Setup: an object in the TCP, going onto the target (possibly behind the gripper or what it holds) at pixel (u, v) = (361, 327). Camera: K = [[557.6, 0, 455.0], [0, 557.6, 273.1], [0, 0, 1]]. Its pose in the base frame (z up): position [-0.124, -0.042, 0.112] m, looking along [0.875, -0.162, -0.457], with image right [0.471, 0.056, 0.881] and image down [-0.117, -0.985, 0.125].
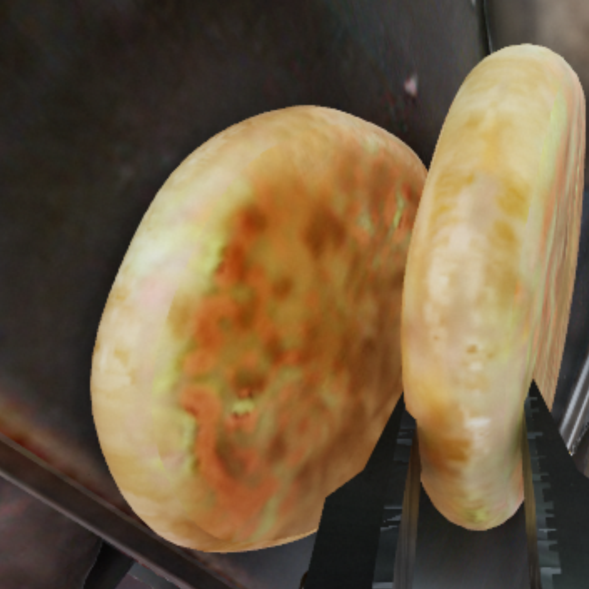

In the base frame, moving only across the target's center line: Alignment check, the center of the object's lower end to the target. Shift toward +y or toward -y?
-y
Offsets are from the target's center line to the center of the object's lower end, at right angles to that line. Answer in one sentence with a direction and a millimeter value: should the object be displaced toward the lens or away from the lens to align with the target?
It should be displaced 11.4 mm toward the lens.
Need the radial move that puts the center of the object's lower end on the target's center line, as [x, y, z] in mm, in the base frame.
[-15.7, -15.4, 0.0]
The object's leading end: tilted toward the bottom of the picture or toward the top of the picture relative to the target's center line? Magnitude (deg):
down, 2°
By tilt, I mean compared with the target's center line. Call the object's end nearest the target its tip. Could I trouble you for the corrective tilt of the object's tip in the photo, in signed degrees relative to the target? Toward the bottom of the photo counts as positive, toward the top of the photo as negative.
-2°
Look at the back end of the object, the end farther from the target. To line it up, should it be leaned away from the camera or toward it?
Toward it
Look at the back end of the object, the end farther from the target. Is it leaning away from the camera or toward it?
Away
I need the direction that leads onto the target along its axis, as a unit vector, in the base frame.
[0.00, 0.00, -1.00]
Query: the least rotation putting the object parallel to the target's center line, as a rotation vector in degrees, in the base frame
[-1, -11, 0]
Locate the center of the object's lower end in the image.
(471, 276)
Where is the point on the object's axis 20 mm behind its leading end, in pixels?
(545, 285)
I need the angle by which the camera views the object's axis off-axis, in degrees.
76°
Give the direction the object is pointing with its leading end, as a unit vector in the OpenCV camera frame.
[-0.96, -0.12, 0.27]
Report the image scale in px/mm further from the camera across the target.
2.2
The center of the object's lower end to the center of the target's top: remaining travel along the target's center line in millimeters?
24.5 mm
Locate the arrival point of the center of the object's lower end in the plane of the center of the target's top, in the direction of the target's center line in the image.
(396, 265)
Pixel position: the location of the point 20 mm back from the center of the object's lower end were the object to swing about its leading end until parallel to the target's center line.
(541, 286)
